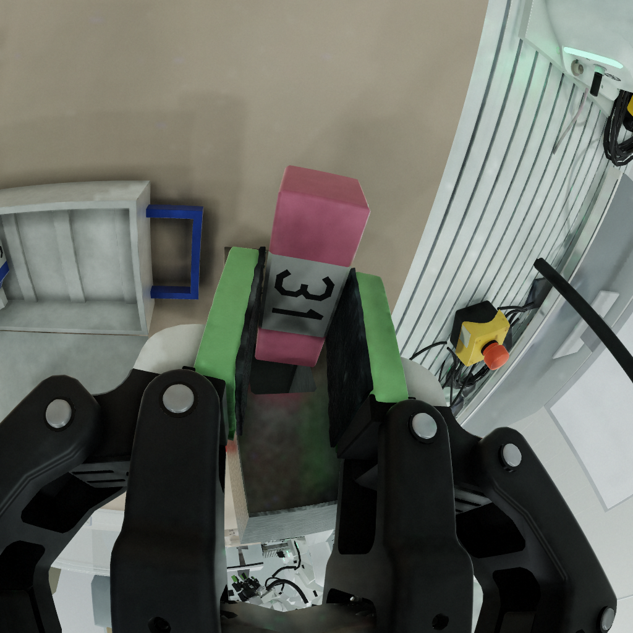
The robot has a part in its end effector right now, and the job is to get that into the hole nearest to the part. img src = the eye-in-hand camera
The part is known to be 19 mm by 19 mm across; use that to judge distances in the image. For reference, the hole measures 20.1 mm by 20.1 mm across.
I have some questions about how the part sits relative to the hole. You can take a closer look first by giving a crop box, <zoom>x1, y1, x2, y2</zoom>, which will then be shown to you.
<zoom>130, 90, 510, 470</zoom>
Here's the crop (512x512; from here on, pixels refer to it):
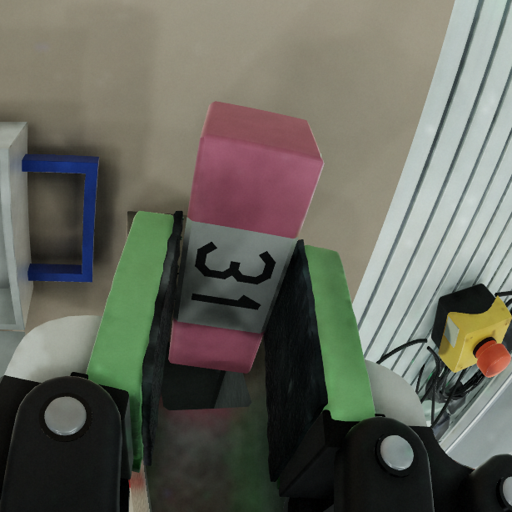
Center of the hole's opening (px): [201, 373]
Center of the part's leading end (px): [211, 339]
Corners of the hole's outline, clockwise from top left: [154, 342], [233, 342], [252, 406], [163, 410]
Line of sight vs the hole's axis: 41°
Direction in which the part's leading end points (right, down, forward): [-0.22, 0.70, 0.68]
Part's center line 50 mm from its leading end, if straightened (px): [266, 140]
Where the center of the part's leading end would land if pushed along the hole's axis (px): [208, 348]

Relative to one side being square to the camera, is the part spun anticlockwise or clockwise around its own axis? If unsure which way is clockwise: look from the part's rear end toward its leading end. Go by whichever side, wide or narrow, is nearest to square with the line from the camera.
Anticlockwise

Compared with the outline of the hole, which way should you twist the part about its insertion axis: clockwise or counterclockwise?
Twist it counterclockwise.

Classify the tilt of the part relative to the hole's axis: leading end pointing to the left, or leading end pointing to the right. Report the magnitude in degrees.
Right, 1°

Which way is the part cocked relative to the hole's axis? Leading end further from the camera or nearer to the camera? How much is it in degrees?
Further, 5°

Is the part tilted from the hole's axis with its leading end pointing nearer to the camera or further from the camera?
Further

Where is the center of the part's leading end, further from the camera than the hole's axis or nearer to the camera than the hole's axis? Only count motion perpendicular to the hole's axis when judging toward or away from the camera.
Further

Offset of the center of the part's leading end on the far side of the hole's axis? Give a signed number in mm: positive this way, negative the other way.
8.7

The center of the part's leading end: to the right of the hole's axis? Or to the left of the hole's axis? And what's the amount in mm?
Right, 0.1 mm

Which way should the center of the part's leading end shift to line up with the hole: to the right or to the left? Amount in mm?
Left, 0.1 mm
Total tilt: 5°
